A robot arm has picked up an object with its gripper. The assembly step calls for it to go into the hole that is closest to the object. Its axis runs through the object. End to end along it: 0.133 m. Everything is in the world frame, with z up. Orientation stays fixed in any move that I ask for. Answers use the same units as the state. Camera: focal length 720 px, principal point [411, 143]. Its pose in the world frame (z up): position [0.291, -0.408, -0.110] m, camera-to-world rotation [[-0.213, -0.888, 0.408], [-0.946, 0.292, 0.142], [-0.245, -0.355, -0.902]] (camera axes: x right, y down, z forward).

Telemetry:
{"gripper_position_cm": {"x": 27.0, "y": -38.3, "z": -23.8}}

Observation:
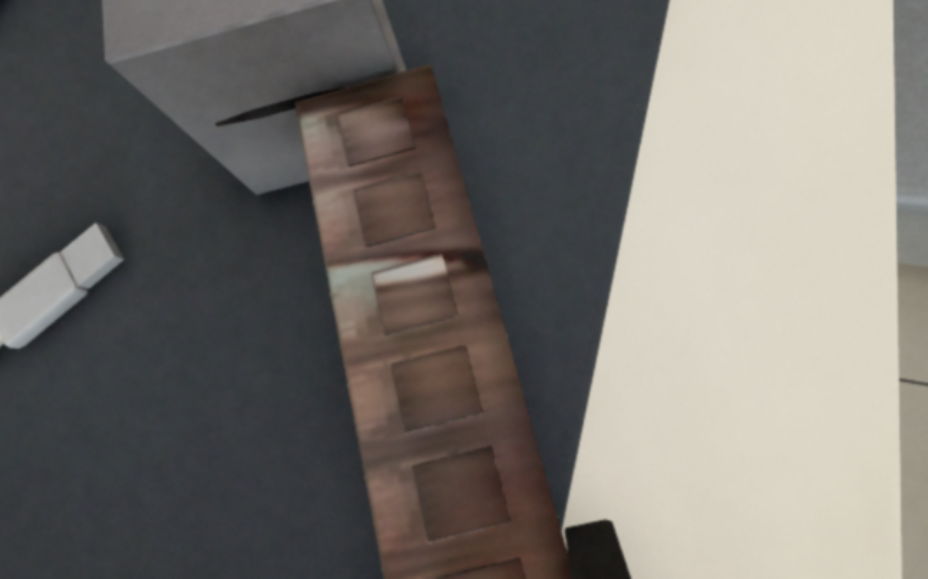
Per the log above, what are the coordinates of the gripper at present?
{"x": 27.0, "y": -38.3, "z": -23.8}
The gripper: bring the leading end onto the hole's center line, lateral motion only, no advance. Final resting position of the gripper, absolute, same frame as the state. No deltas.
{"x": 27.0, "y": -36.5, "z": -24.0}
